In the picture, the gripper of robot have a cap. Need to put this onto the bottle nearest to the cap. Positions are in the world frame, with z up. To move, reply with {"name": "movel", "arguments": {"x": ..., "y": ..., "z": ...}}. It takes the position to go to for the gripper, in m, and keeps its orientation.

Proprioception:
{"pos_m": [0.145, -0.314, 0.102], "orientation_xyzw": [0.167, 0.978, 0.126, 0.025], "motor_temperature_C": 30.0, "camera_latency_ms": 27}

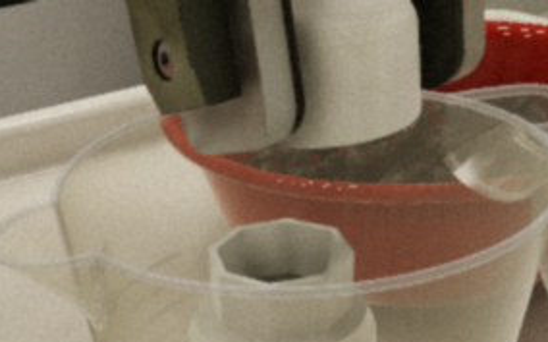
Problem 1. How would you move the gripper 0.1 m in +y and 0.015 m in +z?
{"name": "movel", "arguments": {"x": 0.145, "y": -0.214, "z": 0.117}}
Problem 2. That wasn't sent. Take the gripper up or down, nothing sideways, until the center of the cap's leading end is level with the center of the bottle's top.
{"name": "movel", "arguments": {"x": 0.145, "y": -0.314, "z": 0.076}}
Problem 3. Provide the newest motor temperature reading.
30.0 C
